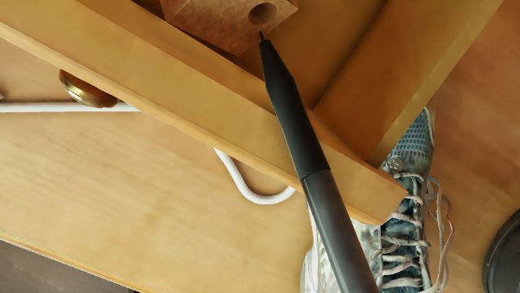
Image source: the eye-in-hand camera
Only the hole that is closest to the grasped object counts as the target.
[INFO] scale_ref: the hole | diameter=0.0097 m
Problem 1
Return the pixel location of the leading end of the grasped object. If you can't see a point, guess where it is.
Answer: (259, 31)
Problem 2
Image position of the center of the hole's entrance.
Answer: (262, 14)
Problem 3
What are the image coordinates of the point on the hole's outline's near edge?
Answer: (258, 4)
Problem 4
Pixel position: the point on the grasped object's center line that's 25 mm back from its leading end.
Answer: (285, 96)
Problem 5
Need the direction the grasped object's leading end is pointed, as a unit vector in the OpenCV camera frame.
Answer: [-0.31, -0.87, 0.38]
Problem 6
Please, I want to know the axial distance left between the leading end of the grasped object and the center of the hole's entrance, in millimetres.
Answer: 3.8
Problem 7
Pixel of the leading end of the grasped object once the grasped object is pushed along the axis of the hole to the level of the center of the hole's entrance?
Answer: (256, 21)
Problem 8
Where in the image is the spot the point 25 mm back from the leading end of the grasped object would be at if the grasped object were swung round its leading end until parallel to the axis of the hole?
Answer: (285, 96)
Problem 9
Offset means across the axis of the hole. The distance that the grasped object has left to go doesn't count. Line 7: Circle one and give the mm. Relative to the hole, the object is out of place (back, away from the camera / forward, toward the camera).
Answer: Back, away from the camera, 2.2 mm
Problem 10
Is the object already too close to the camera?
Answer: No
